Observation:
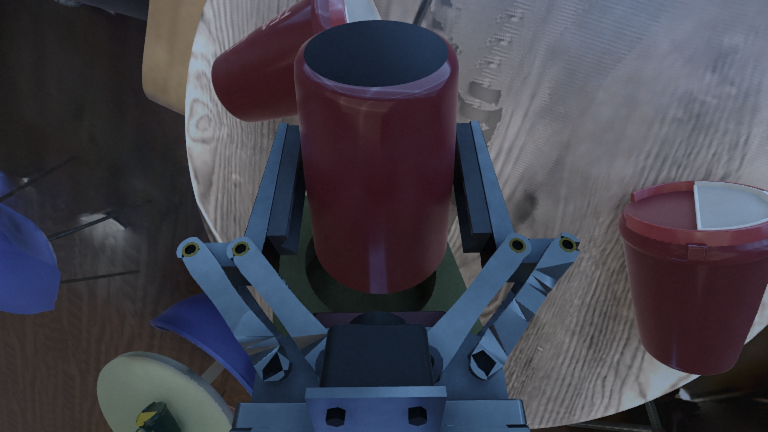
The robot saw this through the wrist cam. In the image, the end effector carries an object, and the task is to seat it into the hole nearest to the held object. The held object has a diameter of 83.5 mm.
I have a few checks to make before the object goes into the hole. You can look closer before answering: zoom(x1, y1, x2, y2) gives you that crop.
zoom(230, 20, 620, 410)
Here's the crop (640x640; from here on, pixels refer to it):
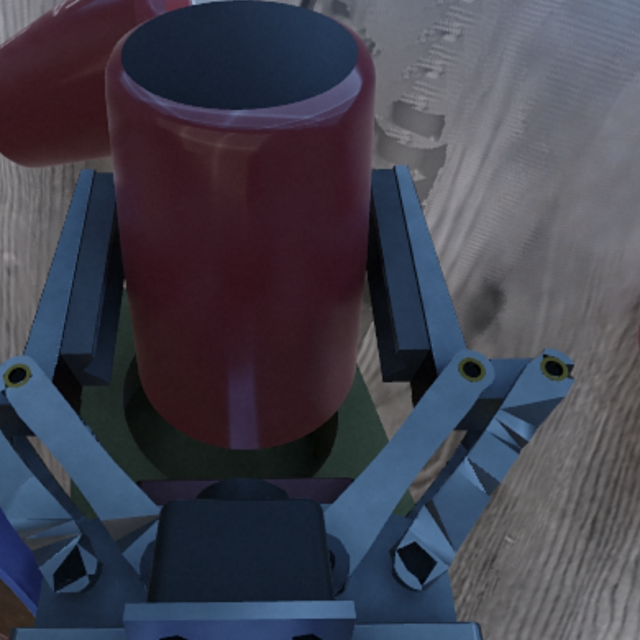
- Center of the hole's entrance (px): [234, 395]
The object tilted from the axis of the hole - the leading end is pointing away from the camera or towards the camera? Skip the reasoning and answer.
Away
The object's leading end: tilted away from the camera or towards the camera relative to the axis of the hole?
Away
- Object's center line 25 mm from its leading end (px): [246, 306]
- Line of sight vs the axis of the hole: 35 degrees
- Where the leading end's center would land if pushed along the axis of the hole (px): [236, 379]
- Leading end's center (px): [247, 348]
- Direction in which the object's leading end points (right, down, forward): [0.01, 0.63, 0.78]
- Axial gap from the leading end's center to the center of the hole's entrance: 21.4 mm
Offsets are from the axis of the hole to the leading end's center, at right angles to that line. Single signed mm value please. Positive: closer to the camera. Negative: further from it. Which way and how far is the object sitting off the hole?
-7.8
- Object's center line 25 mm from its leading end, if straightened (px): [262, 305]
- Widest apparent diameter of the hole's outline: 219 px
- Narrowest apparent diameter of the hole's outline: 183 px
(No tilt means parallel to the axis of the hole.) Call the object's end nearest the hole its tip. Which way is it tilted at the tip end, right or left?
right
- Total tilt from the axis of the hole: 14 degrees
